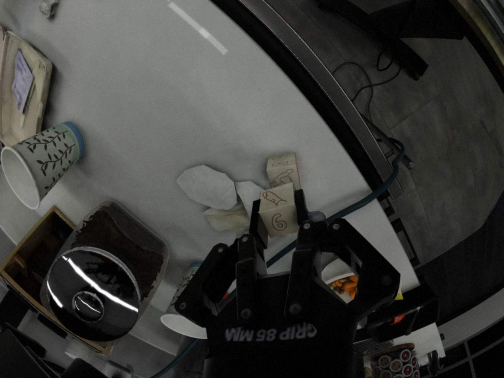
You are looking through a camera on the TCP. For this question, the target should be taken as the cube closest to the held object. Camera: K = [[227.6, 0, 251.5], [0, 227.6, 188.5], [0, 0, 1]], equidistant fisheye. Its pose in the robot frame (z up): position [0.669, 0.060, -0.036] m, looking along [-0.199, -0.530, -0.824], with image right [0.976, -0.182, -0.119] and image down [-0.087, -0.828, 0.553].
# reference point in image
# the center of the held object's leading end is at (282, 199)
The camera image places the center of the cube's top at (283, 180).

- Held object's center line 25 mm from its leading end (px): (282, 218)
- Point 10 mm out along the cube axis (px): (283, 185)
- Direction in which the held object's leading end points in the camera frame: [0.11, -0.55, 0.83]
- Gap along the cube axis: 31.4 mm
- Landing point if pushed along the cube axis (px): (282, 181)
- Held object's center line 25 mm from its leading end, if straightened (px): (281, 218)
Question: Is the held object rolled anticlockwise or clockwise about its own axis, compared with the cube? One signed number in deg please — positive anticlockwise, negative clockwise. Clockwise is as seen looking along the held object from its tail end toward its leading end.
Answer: +9
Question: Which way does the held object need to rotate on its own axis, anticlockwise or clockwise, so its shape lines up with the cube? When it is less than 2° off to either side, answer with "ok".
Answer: Clockwise
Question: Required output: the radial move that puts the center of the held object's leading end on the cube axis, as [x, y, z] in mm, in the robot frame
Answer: [1.7, 1.4, 0.0]
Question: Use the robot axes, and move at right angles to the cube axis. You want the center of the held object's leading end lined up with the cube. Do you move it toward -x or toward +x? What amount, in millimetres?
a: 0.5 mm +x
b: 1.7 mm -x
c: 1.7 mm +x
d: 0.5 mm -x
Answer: c
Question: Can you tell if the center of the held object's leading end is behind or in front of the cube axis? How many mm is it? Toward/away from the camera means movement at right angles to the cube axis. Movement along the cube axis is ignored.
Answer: Behind, 1.6 mm
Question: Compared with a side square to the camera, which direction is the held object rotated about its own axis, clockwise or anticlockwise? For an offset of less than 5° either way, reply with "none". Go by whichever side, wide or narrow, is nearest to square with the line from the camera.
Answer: Anticlockwise
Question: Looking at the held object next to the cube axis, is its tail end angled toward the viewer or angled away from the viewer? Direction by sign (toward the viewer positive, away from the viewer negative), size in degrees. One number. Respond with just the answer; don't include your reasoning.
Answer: 0
